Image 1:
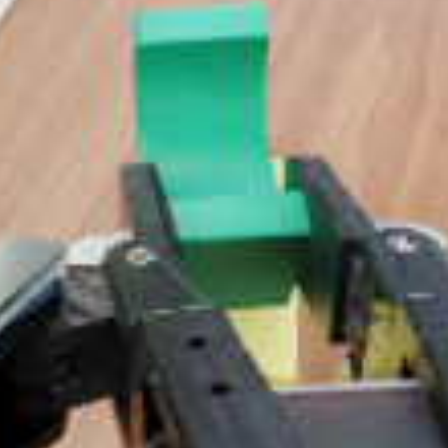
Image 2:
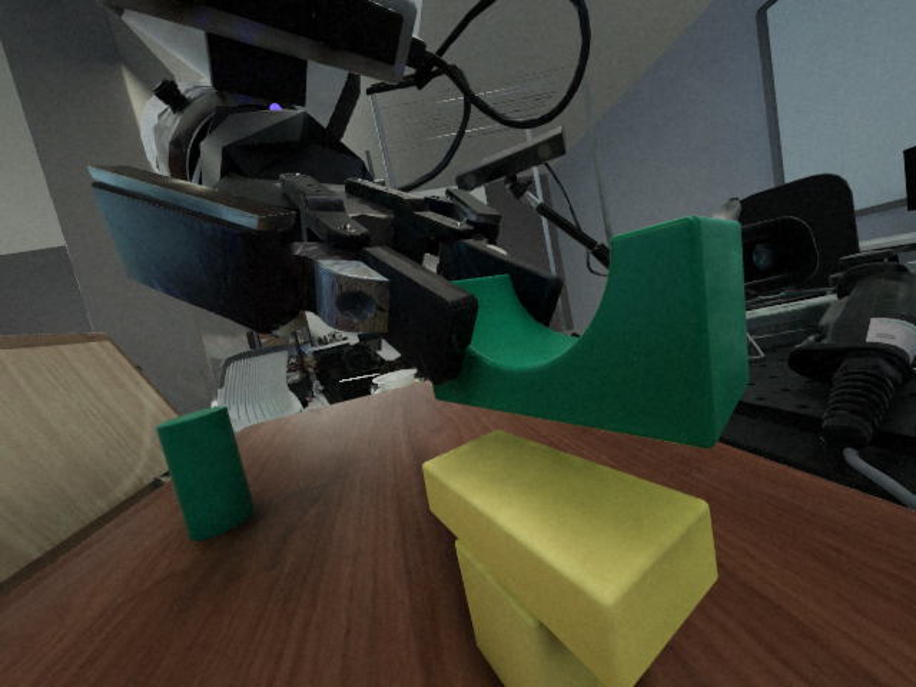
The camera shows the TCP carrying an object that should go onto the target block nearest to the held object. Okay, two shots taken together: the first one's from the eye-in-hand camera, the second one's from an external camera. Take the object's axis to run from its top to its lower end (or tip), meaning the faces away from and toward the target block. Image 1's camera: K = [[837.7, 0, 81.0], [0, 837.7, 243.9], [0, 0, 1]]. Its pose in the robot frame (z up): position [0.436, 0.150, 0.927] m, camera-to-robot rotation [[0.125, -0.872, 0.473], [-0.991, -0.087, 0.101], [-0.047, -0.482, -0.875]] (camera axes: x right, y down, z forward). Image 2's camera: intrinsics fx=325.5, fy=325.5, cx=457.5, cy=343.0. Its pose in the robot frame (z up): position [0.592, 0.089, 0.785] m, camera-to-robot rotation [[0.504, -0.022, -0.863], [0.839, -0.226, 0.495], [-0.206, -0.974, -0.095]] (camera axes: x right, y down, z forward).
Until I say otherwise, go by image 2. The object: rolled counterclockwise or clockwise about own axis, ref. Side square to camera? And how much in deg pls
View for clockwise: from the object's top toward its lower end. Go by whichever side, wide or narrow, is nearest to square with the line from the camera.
clockwise, 33.4°
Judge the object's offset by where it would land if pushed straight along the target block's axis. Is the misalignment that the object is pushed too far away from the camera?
Yes
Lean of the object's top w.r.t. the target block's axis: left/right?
right
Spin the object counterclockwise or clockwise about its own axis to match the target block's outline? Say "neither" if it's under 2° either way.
clockwise
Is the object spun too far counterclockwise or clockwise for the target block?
Counterclockwise
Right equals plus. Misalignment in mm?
11.3 mm
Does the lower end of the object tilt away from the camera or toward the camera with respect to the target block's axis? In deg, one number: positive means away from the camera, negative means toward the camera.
1.5
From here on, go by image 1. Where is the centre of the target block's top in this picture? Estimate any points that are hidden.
(238, 256)
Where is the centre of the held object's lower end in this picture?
(203, 195)
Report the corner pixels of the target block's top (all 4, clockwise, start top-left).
(186, 150), (299, 159), (299, 379), (168, 366)
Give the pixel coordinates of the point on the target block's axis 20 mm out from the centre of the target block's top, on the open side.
(249, 214)
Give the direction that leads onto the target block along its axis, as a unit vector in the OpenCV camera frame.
[0.05, 0.48, 0.88]
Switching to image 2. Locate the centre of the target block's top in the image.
(527, 476)
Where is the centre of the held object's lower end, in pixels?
(563, 394)
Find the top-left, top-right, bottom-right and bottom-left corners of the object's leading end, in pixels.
(433, 400), (504, 370), (752, 384), (714, 453)
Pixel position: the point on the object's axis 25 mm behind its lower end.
(547, 283)
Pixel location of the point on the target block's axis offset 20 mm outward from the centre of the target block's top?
(511, 393)
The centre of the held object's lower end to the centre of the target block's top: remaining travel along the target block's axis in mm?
17.2 mm
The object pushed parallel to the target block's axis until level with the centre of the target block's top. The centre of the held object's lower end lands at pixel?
(576, 465)
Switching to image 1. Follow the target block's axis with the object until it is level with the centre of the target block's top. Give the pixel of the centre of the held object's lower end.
(198, 232)
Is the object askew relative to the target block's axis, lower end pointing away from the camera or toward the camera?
toward
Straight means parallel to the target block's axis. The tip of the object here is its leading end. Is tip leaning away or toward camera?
toward
